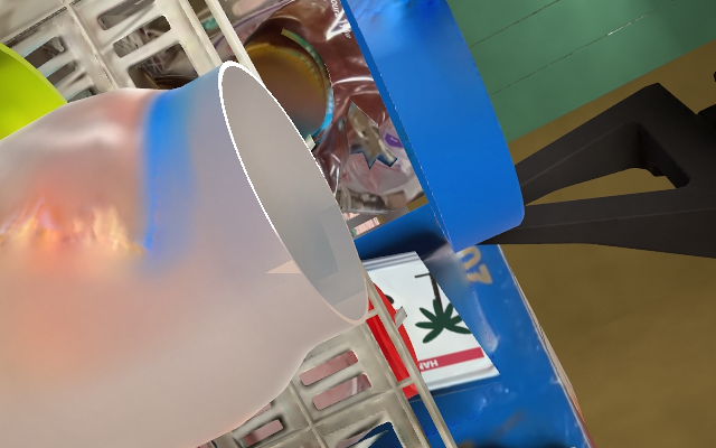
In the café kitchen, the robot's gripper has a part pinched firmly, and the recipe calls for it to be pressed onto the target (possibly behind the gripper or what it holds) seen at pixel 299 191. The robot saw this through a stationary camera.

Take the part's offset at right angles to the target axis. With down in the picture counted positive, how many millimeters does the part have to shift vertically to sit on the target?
8.0 mm
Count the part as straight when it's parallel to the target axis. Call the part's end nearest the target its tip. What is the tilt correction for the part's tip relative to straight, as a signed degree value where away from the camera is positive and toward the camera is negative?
+7°
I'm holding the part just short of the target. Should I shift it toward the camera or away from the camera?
I should shift it toward the camera.
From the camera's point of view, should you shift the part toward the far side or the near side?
The near side
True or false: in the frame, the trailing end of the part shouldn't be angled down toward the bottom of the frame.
True
